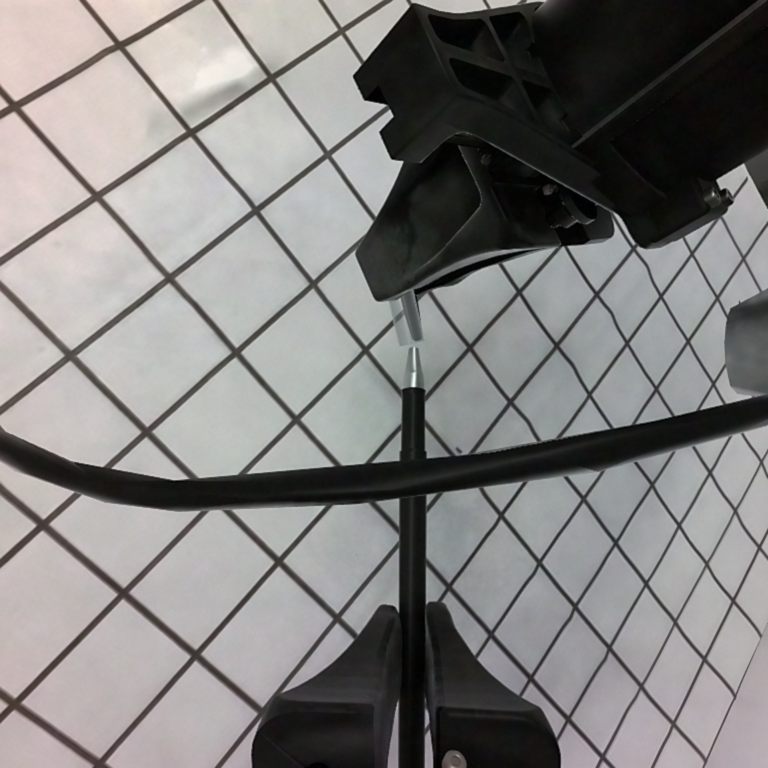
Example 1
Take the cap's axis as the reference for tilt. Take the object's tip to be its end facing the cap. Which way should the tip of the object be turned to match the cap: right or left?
Left
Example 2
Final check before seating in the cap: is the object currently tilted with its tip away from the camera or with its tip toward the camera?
It is tilted with its tip 19.7° away from the camera.
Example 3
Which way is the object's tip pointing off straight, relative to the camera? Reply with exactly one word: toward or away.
away
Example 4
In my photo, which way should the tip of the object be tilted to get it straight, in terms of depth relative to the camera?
Toward the camera
